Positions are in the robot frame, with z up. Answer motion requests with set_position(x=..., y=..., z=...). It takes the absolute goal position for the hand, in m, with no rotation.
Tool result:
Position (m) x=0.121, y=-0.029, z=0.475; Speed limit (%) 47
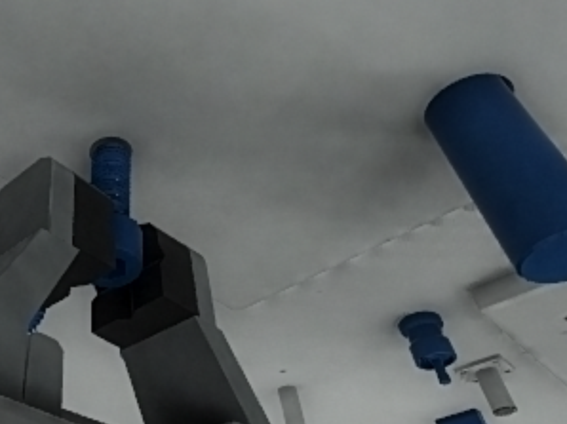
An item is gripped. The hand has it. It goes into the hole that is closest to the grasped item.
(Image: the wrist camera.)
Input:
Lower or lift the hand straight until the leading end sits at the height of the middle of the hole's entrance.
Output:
set_position(x=0.121, y=-0.029, z=0.474)
